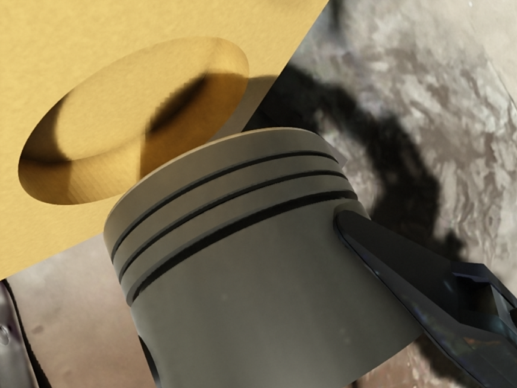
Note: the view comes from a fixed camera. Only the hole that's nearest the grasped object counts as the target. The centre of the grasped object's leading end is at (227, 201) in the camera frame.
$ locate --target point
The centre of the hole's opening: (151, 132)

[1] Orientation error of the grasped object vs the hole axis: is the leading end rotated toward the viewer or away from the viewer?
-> Away
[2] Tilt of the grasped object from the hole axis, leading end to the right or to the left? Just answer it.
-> Right
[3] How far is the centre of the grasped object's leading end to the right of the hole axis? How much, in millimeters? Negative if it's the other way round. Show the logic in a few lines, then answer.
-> Leading end at (227, 201), hole at (151, 132)
Gap along the axis ≈ 25.9 mm
Pushed straight in, it lands at (168, 124)
Its miss has a component of 18.0 px to the right
Scale that way ≈ 3.84 px/mm
Offset = 18.0 / 3.84 = 4.7 mm
Answer: 4.7
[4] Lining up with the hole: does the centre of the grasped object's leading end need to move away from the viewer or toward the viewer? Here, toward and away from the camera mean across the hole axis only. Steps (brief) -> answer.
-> Leading end at (227, 201), hole at (151, 132)
Gap along the axis ≈ 25.9 mm
Pushed straight in, it lands at (168, 124)
Its miss has a component of 2.8 px away from the viewer
Scale that way ≈ 1.72 px/mm
Offset = 2.8 / 1.72 = 1.6 mm
Answer: Toward
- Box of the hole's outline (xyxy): [18, 36, 249, 205]
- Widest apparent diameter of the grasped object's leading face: 242 px
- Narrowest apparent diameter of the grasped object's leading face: 100 px
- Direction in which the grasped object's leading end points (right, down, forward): [-0.45, -0.86, 0.24]
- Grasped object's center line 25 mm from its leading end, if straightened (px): (283, 276)
